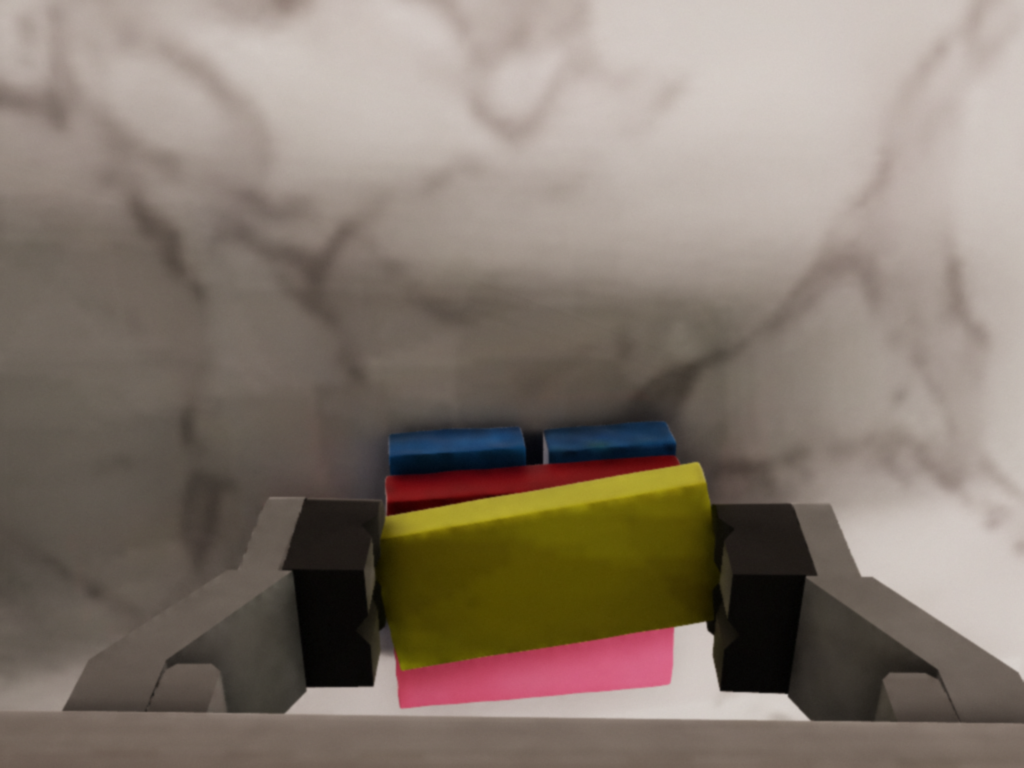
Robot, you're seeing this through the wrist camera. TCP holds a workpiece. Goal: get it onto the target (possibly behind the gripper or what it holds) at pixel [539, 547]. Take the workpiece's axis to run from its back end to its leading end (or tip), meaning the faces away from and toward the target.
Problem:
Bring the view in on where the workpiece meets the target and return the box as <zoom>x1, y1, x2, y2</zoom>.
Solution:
<zoom>340, 218, 890, 768</zoom>
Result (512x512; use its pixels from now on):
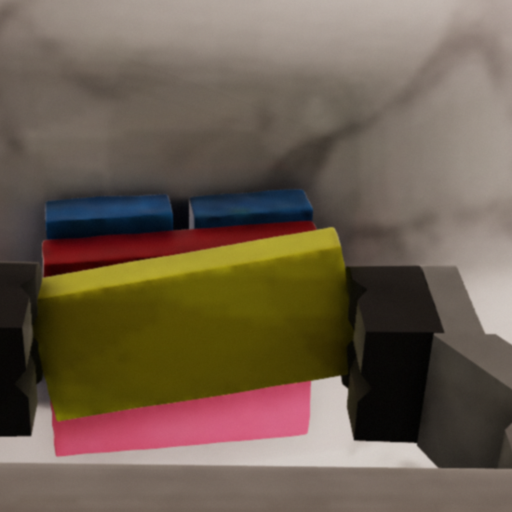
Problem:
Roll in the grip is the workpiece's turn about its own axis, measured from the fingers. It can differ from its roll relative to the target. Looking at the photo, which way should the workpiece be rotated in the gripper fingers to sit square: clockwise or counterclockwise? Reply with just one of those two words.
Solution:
clockwise
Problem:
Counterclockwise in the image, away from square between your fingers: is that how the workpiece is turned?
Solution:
Yes
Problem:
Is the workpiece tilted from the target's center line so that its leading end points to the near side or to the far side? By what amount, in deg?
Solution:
10° to the far side
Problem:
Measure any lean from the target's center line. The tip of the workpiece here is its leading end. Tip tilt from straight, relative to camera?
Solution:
10° away from the camera.
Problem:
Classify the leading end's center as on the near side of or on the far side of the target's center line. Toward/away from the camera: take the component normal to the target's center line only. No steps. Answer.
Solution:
near side
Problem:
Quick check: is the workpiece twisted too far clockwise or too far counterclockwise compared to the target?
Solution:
counterclockwise
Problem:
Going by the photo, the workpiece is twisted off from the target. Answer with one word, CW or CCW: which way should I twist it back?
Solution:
CW
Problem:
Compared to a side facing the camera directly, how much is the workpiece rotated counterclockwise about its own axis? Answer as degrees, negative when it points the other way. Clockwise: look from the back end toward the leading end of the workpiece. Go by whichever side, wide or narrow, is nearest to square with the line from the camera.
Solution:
10
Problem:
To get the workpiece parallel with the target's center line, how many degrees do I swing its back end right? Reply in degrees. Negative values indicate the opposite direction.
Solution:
6
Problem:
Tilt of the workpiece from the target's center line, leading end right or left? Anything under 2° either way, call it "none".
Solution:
right
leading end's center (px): (193, 313)
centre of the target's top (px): (185, 306)
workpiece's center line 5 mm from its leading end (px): (193, 330)
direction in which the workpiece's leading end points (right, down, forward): [0.02, -0.33, 0.94]
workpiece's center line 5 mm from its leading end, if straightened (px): (198, 335)
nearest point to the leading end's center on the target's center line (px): (196, 355)
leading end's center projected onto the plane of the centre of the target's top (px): (182, 266)
